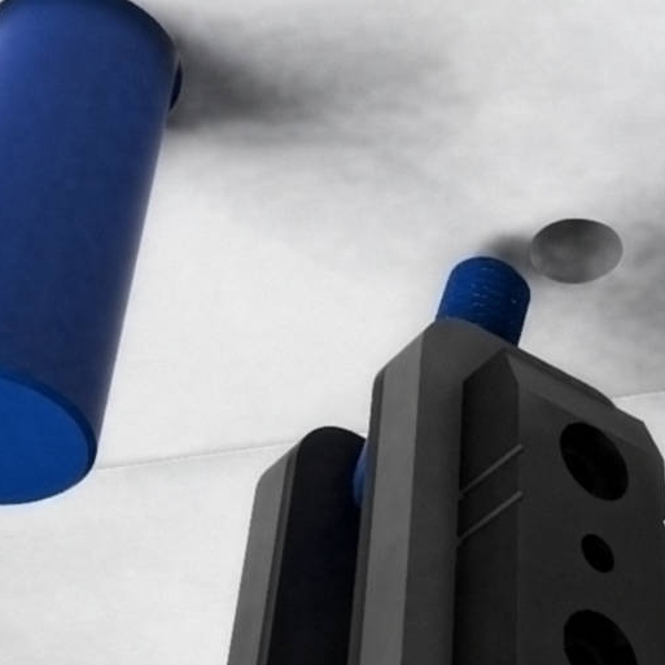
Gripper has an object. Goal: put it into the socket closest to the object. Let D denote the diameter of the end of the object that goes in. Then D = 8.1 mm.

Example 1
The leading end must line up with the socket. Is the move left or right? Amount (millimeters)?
8.4 mm right
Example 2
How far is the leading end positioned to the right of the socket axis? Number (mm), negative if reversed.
-8.4
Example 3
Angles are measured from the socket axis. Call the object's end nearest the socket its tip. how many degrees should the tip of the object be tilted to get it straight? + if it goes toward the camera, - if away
+8°
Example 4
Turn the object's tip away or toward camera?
toward
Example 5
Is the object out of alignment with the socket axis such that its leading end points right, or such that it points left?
right
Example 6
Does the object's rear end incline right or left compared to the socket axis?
left
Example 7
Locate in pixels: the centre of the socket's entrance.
(576, 252)
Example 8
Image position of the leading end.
(489, 288)
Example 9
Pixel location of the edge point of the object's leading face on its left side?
(447, 284)
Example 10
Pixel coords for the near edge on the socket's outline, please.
(576, 219)
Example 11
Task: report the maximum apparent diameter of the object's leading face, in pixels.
85
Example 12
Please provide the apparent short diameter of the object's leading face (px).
64
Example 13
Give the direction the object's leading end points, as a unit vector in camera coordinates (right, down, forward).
[0.19, -0.62, 0.76]
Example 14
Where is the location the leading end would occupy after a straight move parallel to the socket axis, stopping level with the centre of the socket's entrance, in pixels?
(489, 252)
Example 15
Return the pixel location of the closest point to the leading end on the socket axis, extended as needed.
(577, 288)
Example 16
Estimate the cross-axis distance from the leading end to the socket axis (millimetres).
8.4
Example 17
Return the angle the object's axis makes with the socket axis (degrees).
13
